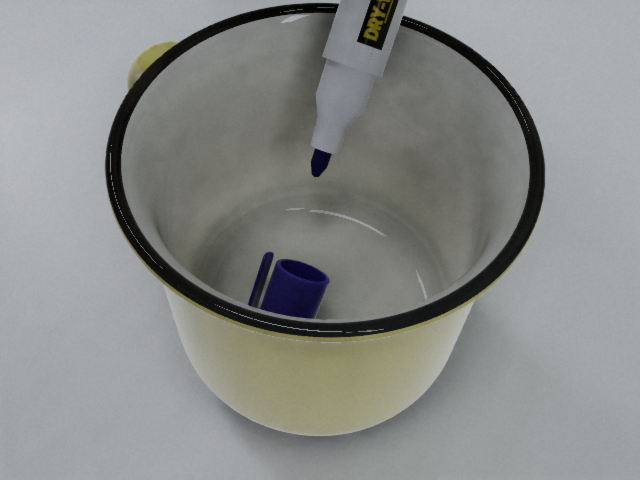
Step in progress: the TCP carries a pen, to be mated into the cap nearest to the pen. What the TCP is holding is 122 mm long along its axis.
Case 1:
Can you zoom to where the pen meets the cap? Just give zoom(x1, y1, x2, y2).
zoom(90, 0, 410, 320)
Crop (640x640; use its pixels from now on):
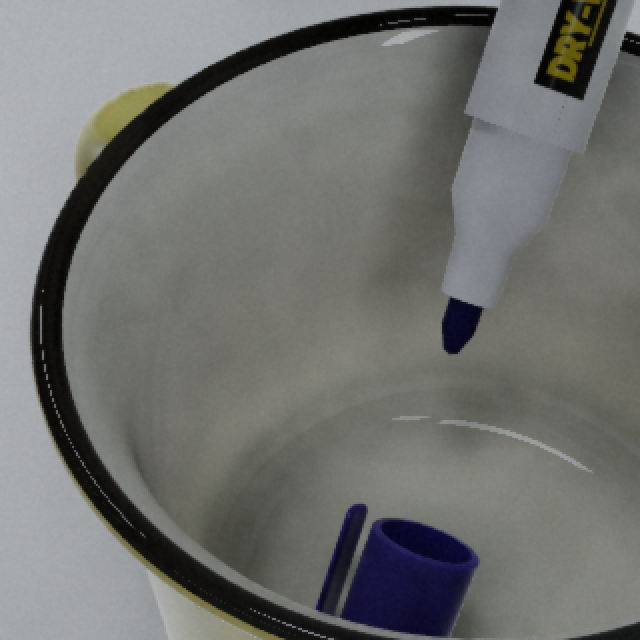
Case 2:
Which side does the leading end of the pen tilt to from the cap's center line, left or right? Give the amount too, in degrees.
right, 1 degree
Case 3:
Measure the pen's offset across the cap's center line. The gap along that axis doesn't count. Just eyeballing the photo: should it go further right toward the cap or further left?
It should go further right.
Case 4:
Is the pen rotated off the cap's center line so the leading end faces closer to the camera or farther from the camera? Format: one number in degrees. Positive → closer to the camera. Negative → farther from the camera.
-2
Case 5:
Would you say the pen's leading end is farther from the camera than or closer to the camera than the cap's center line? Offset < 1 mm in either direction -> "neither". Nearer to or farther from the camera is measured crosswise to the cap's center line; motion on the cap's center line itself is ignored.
closer
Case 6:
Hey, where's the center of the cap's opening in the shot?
(426, 541)
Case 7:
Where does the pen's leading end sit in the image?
(449, 354)
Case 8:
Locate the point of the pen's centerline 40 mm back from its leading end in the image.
(555, 38)
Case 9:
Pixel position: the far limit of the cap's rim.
(430, 527)
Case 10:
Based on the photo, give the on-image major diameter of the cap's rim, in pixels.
95 px
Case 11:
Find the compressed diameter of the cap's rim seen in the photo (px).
29 px
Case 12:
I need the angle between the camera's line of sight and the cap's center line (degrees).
72 degrees
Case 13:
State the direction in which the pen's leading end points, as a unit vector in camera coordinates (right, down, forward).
[-0.32, 0.91, 0.28]
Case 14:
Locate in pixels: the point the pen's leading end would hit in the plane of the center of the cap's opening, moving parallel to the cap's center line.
(382, 541)
